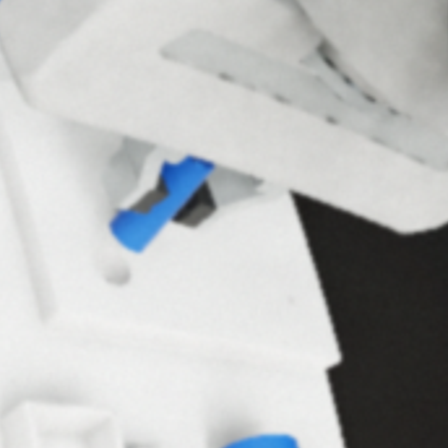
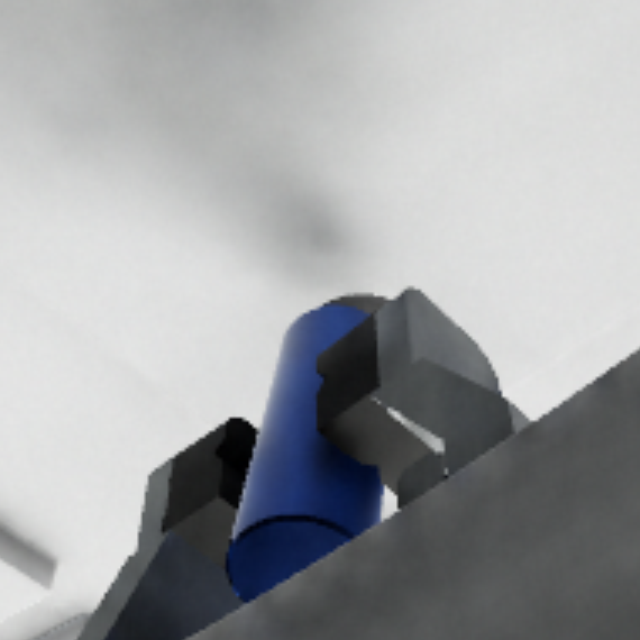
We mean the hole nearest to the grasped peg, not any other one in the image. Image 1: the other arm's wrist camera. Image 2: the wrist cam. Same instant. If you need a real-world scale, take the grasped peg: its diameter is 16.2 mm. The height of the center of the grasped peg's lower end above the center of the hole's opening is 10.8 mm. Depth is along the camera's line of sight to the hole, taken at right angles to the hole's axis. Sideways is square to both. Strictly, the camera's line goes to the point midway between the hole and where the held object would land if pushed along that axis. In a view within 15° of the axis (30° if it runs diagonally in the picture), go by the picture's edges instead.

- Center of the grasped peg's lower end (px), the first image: (126, 236)
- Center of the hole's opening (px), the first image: (112, 265)
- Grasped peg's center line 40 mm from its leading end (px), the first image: (183, 167)
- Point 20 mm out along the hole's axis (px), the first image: (140, 241)
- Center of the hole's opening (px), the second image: (360, 336)
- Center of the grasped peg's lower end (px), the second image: (338, 353)
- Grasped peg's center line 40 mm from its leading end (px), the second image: (308, 526)
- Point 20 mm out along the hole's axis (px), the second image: (362, 431)
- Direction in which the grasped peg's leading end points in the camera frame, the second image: [0.08, -0.27, 0.96]
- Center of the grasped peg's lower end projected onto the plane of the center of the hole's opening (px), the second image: (338, 304)
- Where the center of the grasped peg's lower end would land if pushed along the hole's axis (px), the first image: (111, 249)

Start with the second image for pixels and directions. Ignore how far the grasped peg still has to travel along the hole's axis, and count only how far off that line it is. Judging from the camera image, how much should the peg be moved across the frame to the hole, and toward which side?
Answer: 3 mm toward the right

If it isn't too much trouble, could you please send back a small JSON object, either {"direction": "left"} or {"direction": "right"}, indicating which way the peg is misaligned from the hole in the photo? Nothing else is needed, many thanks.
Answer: {"direction": "left"}

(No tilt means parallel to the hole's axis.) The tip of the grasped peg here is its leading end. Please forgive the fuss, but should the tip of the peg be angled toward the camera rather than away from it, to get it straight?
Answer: Yes

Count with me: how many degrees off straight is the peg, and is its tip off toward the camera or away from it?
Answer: 13 degrees, away from the camera.

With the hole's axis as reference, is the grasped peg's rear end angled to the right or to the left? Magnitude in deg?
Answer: Left, 5°

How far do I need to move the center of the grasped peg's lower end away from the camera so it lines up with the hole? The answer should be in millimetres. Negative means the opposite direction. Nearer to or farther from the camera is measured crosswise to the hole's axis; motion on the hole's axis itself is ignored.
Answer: 6

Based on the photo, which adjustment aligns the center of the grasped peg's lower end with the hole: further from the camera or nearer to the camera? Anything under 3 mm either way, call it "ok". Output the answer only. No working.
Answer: Further
